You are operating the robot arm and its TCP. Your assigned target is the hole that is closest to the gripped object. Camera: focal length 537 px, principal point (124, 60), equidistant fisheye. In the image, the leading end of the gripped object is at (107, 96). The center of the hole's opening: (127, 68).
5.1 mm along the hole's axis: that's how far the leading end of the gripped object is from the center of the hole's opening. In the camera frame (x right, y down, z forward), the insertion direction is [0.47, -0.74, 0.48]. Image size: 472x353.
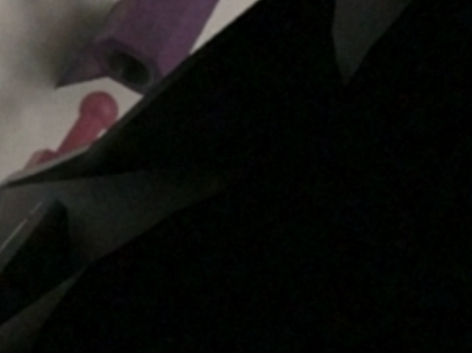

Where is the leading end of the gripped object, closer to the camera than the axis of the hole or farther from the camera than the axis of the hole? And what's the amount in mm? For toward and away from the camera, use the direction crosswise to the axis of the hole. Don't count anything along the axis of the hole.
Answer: Farther, 6.8 mm
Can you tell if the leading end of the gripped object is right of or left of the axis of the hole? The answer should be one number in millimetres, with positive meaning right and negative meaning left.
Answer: -0.4
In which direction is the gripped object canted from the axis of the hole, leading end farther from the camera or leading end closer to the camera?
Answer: Farther
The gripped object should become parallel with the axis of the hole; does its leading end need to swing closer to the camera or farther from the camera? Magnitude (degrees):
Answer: Closer, 7 deg
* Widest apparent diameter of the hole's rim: 51 px
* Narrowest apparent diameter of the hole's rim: 24 px
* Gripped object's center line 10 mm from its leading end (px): (86, 129)
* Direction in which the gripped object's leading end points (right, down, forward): [0.44, -0.68, 0.59]
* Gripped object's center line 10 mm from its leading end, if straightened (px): (85, 131)
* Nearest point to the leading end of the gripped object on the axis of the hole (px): (116, 86)
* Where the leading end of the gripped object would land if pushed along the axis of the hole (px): (118, 79)
